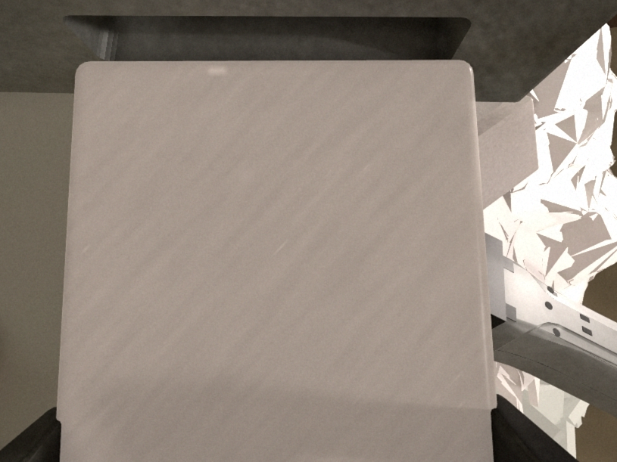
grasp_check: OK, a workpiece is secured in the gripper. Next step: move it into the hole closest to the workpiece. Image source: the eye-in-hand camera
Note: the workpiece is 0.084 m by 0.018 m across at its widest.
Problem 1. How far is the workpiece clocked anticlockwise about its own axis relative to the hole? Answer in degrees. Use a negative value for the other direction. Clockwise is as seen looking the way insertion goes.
-5.5
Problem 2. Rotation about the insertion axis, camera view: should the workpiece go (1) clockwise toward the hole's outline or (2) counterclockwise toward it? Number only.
2
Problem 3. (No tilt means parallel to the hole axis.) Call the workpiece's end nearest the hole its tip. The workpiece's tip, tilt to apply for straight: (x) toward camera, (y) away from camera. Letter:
y
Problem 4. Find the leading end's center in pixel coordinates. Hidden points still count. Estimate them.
(275, 71)
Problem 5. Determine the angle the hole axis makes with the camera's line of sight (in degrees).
61.5°
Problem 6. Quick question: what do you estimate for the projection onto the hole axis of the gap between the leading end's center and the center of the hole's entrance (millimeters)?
7 mm
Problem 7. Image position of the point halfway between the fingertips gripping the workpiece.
(277, 419)
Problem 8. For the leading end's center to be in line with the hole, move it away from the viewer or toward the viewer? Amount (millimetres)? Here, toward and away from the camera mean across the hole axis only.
0 mm
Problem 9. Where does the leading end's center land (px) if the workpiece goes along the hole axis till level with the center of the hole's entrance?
(277, 43)
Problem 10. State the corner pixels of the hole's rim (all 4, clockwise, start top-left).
(55, 15), (476, 17), (447, 66), (102, 61)
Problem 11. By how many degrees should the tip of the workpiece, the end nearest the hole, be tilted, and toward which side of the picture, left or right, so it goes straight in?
4.0° to the right
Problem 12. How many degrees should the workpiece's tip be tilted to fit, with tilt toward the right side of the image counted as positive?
4.0°
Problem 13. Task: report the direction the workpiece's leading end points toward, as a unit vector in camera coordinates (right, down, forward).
[-0.01, -0.99, 0.14]
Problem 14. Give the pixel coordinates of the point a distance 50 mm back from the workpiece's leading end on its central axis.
(277, 298)
